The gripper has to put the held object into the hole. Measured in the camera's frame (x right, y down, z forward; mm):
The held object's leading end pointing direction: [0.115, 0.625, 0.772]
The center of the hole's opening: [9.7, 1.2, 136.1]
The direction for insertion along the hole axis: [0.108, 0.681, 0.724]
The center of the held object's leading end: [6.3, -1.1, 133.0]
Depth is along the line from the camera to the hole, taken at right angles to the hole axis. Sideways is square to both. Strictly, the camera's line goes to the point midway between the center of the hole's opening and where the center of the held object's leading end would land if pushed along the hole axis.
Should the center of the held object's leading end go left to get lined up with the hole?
no

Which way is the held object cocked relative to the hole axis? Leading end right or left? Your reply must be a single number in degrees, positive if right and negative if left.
1

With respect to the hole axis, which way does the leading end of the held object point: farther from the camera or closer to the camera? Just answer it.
farther
